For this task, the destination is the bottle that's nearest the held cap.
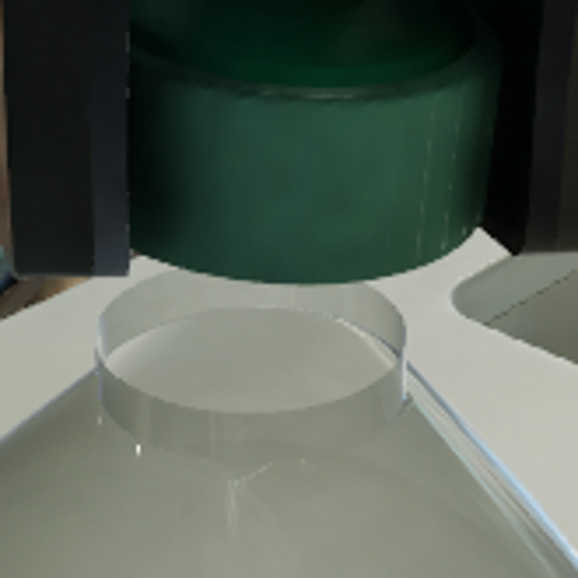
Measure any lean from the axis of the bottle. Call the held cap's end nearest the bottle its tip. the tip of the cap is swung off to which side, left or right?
left
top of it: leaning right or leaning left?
right
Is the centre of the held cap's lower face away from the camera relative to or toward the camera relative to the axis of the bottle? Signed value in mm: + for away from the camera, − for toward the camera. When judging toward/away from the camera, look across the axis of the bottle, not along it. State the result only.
-2.5
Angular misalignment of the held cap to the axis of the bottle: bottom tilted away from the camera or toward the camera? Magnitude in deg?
away, 1°
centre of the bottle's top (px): (252, 380)
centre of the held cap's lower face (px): (272, 182)
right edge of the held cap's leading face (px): (483, 198)
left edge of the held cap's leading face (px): (55, 167)
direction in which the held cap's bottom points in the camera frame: [-0.11, 0.80, 0.59]
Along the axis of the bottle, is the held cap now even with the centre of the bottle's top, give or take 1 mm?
no
